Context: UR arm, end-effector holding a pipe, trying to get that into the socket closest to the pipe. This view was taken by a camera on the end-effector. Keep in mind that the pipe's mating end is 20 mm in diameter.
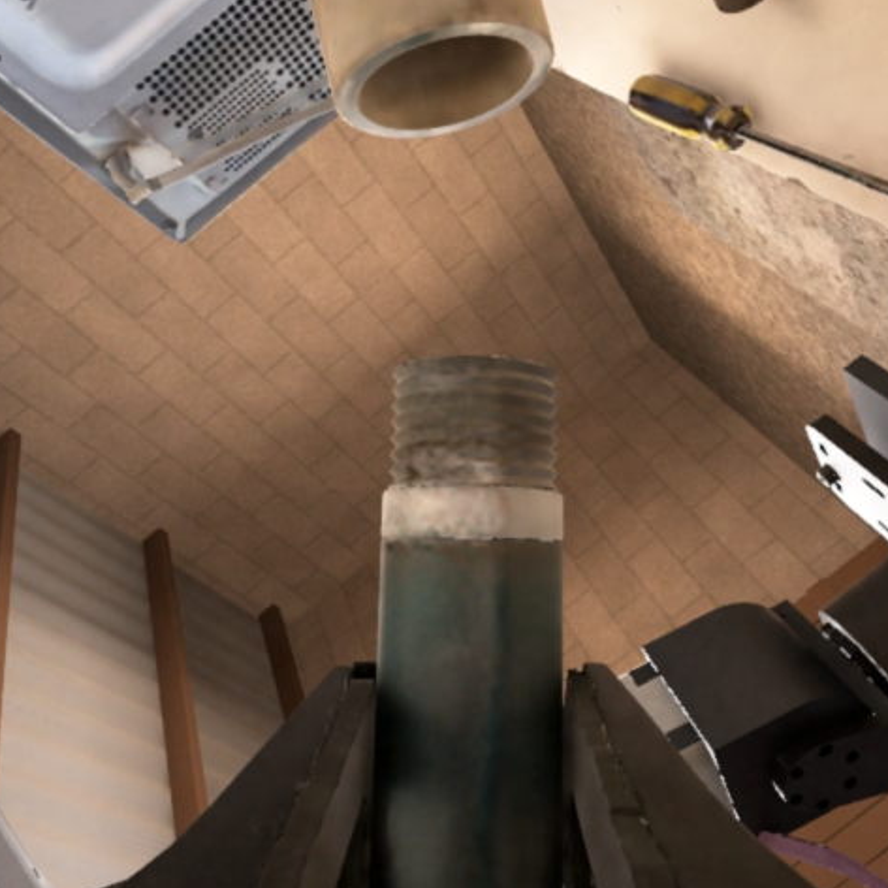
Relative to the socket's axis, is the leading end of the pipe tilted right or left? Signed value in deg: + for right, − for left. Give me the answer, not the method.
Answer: 15

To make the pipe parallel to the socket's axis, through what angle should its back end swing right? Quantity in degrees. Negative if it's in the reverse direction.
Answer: 15

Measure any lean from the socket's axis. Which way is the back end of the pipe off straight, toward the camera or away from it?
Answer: Toward the camera, by 6°.

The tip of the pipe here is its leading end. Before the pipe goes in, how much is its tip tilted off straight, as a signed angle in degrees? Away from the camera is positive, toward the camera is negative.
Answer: +6°

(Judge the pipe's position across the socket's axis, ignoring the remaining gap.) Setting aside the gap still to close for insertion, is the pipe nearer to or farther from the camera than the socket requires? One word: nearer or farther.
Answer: farther

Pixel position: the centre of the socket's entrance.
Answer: [446, 86]

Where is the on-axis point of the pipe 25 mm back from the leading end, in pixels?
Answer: [471, 584]

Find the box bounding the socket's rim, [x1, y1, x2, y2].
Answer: [360, 36, 529, 128]

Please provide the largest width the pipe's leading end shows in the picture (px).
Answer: 166

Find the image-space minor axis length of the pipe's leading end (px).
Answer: 35

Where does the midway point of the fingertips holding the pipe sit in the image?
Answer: [470, 708]

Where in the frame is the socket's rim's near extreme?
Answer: [437, 41]

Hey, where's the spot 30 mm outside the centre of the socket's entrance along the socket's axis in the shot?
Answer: [505, 323]

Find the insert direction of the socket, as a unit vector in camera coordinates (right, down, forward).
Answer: [-0.24, -0.97, 0.08]

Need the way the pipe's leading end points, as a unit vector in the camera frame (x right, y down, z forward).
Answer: [0.02, -0.99, 0.17]

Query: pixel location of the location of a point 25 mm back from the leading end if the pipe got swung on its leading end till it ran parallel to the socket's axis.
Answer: [525, 576]

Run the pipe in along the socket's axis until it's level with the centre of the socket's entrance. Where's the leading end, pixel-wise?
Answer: [408, 106]

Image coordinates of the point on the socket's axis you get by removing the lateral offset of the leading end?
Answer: [515, 360]
